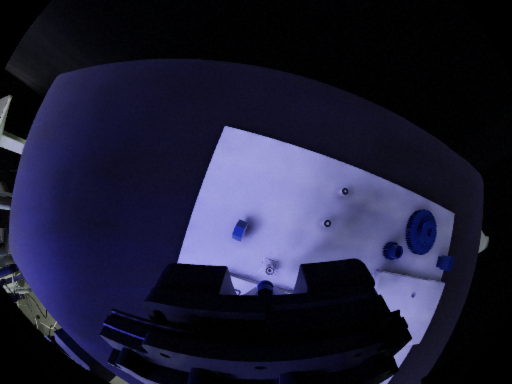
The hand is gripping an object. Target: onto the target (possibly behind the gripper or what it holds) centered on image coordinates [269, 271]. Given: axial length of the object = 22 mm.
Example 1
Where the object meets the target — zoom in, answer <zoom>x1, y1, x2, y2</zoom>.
<zoom>210, 220, 310, 320</zoom>
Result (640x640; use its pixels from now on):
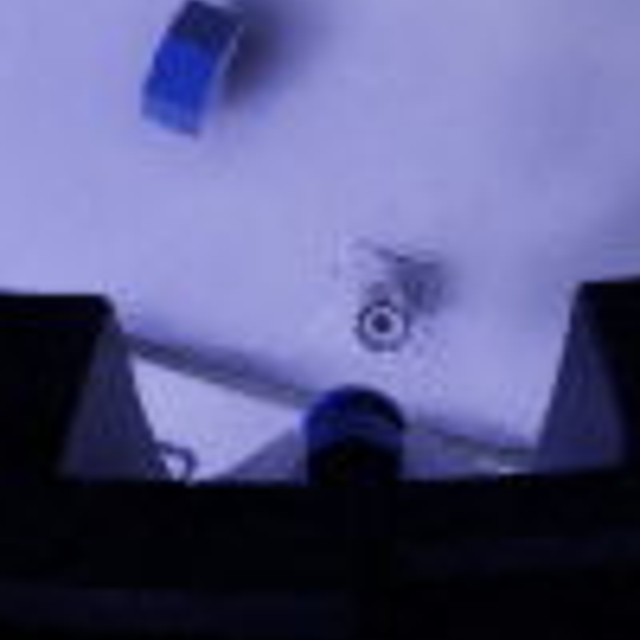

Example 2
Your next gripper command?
Swing the object's back end 10° toward the camera, pivoting on its leading end. Move the object 5.3 mm right and 7.3 mm toward the camera. Then guide it straight on.

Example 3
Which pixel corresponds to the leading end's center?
(354, 429)

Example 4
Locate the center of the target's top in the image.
(382, 328)

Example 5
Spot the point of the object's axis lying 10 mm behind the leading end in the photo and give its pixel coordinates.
(355, 465)

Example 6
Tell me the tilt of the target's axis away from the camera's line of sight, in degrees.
15

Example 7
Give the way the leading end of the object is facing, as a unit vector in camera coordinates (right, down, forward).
[0.03, -0.02, 1.00]

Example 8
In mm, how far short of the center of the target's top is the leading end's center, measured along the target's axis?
Can't tell exactly at this size: probably 23 to 44 mm. A closer look would help.

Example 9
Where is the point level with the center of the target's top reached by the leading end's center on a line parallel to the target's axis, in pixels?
(352, 374)
